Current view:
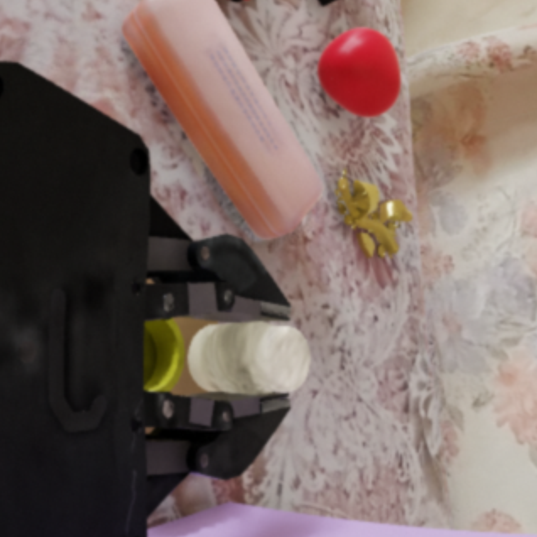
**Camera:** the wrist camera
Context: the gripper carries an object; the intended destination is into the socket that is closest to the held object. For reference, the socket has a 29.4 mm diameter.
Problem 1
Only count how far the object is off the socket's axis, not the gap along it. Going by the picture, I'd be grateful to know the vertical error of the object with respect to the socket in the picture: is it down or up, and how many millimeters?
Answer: Down, 5.5 mm

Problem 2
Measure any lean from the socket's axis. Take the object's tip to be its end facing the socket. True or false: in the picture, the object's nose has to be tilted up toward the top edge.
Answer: False

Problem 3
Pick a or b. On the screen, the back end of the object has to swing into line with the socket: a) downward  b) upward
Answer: b

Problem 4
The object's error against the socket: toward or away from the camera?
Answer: Away

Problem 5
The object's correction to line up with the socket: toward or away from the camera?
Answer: Toward

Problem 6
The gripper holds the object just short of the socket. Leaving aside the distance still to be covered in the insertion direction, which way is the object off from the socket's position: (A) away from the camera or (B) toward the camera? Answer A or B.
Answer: A
